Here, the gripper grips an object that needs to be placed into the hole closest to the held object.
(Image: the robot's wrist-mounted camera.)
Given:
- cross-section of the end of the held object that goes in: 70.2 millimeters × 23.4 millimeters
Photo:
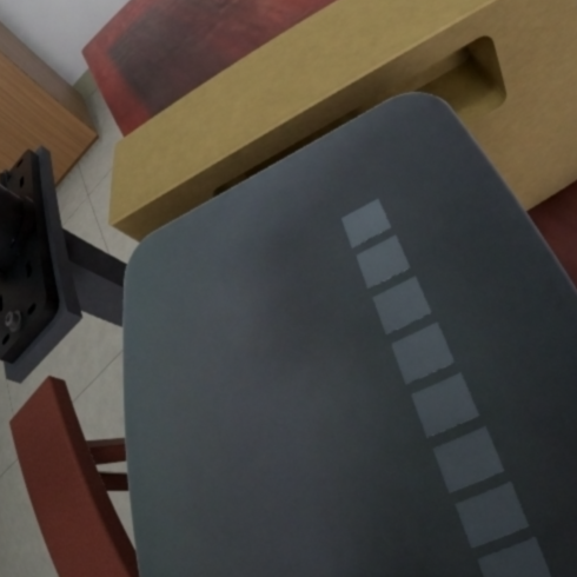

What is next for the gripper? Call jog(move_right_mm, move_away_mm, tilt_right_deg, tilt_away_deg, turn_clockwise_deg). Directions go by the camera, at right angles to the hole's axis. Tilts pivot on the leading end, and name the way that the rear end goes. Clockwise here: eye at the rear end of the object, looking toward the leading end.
jog(19.3, 5.6, 0, 4, -1)

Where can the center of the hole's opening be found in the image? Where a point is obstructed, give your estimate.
(366, 146)

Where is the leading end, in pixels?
(288, 199)

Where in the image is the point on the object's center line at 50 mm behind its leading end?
(357, 450)

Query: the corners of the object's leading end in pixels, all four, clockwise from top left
(135, 236), (407, 82), (440, 156), (201, 281)

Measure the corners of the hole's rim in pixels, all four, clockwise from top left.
(206, 193), (490, 30), (508, 101), (264, 236)

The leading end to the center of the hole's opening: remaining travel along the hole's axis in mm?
11.0 mm

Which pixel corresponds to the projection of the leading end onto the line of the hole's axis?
(382, 182)

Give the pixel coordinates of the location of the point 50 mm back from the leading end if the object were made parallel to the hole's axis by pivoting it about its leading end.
(360, 452)

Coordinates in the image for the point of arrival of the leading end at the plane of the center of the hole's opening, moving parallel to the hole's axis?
(277, 160)

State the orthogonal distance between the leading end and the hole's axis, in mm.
20.1 mm
